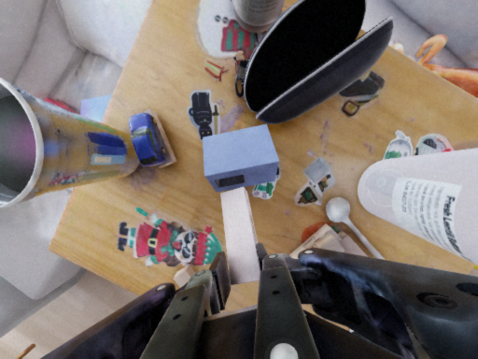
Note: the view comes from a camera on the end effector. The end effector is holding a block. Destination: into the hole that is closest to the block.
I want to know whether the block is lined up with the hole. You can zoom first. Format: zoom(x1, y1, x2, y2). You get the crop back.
zoom(140, 170, 280, 310)
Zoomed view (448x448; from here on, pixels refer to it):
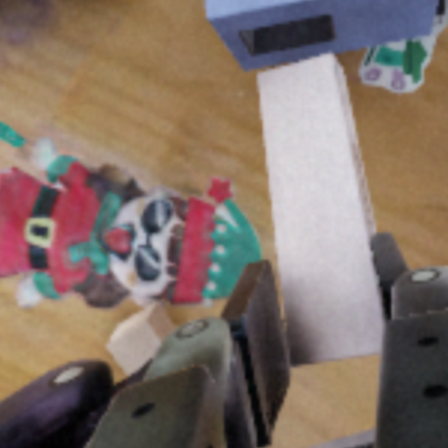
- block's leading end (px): (300, 70)
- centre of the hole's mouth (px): (289, 36)
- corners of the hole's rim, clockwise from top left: (241, 32), (328, 15), (333, 39), (254, 54)
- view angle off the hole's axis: 63 deg
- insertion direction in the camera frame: [-0.15, -0.87, 0.46]
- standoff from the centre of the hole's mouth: 12 mm
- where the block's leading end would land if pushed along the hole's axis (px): (295, 36)
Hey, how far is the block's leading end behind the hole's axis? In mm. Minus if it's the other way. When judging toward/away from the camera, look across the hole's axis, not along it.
+1
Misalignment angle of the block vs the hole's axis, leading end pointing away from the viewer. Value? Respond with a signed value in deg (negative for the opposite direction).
0
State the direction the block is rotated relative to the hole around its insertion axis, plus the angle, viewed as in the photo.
counterclockwise, 10°
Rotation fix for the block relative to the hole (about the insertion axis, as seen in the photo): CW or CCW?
CW
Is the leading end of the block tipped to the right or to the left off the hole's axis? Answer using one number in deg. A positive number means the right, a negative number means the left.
0
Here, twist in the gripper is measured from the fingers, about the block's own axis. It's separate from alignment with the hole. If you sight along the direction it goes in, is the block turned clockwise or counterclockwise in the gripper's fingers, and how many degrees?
Counterclockwise, 11 degrees
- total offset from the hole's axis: 2 mm
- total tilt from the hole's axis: 1 deg
